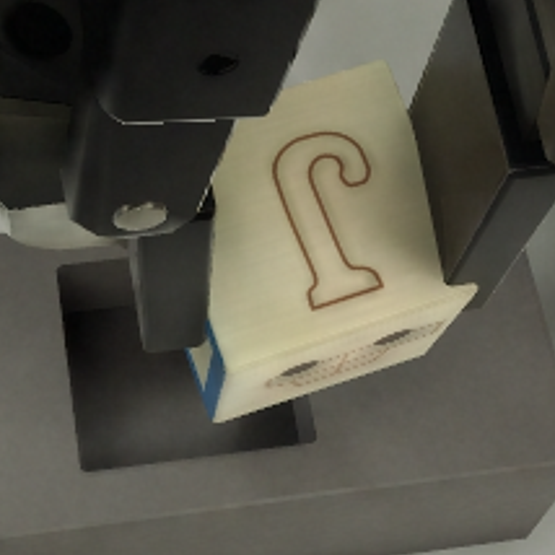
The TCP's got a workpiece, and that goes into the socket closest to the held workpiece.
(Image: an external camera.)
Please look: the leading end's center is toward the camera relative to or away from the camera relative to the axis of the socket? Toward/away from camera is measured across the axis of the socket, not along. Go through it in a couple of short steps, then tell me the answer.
Leading end at (281, 286), socket at (183, 351)
Gap along the axis ≈ 14.1 mm
Pushed straight in, it lands at (273, 334)
Its miss has a component of 26.6 px away from the camera
Scale that way ≈ 6.43 px/mm
Offset = 26.6 / 6.43 = 4.1 mm
Answer: Away
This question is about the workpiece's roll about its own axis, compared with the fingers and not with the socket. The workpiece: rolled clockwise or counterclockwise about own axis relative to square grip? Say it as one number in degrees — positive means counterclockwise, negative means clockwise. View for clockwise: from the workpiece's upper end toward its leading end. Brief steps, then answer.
Across its leading end, its midline runs from (174, 321) to (386, 252)
Square in the fingers, that would run from (169, 301) to (392, 271)
So it's rolled about 10° counterclockwise
Answer: 10
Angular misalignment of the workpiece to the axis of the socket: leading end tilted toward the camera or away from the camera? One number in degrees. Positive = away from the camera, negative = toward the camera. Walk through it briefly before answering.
Leading end at (281, 286)
20 mm back along its center line: (298, 237)
If it were straight, that would be at (295, 205)
The difference has a component of 30.0 px toward the camera
At about 7.31 px/mm, that's 30.0 / 7.31 = 4.1 mm
Its upper end leans asin(4.1 / 20) = 12° that way, so its leading end points away from the camera
Answer: 12
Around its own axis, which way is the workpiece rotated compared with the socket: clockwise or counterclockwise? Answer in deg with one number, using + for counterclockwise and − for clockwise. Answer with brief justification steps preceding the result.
Across its leading end, its midline runs from (174, 321) to (386, 252)
Matched to the socket, that would run from (169, 300) to (392, 272)
So it's rolled about 11° counterclockwise
Answer: 11
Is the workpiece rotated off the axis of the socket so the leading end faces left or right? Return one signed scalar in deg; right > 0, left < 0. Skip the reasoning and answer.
-2
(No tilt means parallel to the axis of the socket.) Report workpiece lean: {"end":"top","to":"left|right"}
{"end":"top","to":"right"}
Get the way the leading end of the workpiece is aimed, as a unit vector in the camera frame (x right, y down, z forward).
[-0.04, 0.23, 0.97]
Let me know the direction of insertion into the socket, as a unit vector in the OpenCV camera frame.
[-0.03, 0.43, 0.90]
